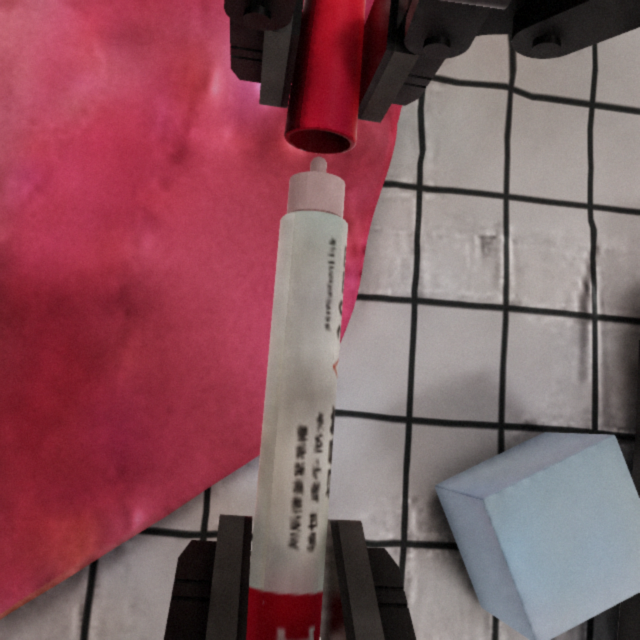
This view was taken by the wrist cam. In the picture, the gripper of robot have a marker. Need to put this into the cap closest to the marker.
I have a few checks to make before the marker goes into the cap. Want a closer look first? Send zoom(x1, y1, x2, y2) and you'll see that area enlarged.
zoom(140, 60, 400, 320)
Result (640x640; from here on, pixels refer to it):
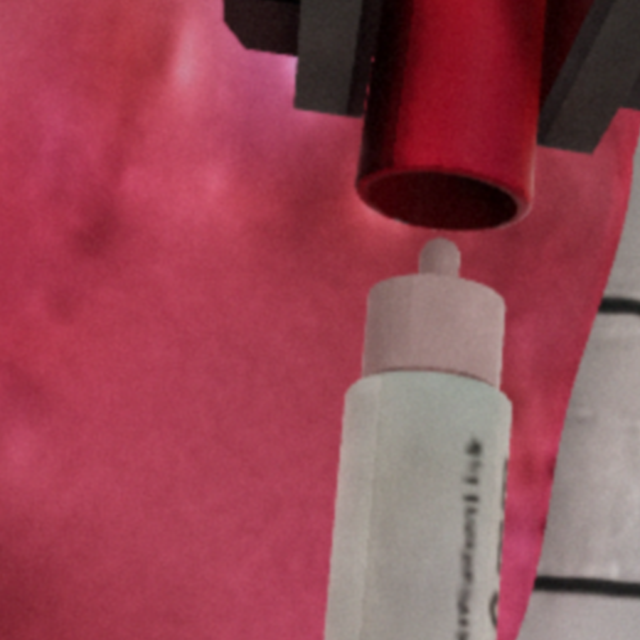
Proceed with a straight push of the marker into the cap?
No. Tilt the marker's rear end 4° to the far side, pivoting on its leading end. Then push it straight in.
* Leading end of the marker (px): [441, 239]
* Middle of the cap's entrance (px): [442, 202]
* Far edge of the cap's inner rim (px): [439, 228]
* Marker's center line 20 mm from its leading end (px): [425, 448]
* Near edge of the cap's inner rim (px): [445, 173]
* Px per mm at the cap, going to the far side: 4.0
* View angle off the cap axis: 69°
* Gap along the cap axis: 4 mm
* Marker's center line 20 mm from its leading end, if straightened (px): [418, 451]
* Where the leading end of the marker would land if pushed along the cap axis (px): [445, 202]
